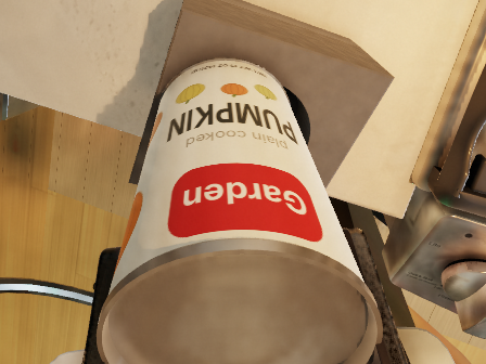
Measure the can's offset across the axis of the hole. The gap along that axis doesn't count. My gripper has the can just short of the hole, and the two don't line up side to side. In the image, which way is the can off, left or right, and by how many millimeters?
Left, 11.2 mm
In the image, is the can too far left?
Yes
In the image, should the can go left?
No
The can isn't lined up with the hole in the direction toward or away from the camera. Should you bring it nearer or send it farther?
Farther
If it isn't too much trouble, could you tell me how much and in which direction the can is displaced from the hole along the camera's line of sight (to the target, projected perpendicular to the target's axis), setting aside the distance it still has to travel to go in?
15.3 mm toward the camera
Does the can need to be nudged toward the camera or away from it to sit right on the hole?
Away from it
